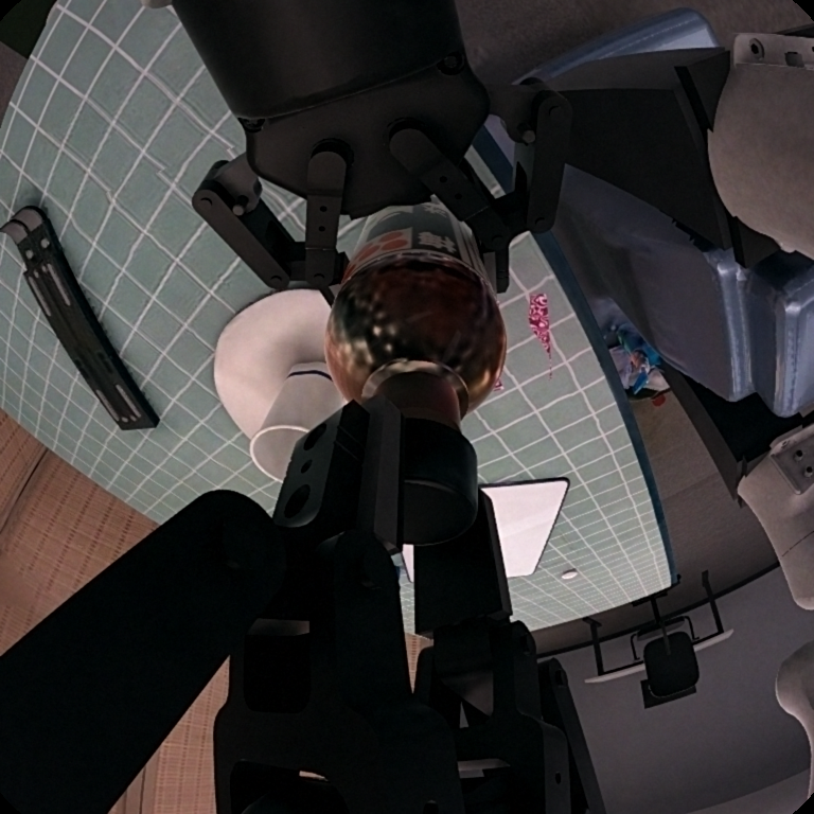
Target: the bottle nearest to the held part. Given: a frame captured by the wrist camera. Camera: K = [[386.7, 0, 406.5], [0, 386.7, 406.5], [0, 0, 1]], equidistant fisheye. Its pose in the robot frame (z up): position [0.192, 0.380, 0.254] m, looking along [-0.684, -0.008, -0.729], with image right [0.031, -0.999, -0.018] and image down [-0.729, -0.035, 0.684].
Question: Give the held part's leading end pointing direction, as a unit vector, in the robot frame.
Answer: [-0.02, -0.08, -1.00]
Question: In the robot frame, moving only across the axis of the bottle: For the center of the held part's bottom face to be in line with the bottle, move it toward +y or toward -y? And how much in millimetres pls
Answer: +y, 0.4 mm
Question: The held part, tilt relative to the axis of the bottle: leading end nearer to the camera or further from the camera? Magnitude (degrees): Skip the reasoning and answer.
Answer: Further, 1 degree
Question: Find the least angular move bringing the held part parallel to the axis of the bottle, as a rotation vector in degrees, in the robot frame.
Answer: [5, -1, 0]
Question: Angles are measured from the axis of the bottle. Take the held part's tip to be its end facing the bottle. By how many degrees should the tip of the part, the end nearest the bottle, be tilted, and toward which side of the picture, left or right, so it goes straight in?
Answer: 5° to the left
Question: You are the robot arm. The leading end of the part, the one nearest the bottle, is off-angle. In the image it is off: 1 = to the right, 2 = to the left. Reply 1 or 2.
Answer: 1
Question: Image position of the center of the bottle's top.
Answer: (414, 442)
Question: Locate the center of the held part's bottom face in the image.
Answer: (415, 461)
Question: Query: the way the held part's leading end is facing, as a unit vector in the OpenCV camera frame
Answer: [0.10, -0.67, 0.74]
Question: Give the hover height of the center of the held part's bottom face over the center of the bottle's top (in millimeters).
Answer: 6.3 mm
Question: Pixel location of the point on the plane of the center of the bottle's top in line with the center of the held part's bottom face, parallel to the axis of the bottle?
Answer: (415, 442)
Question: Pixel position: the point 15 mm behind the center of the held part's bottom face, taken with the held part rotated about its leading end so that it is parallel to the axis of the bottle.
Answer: (415, 512)
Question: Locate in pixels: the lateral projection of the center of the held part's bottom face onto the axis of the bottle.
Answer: (414, 460)
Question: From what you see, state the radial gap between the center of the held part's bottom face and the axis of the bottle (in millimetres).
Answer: 0.4 mm
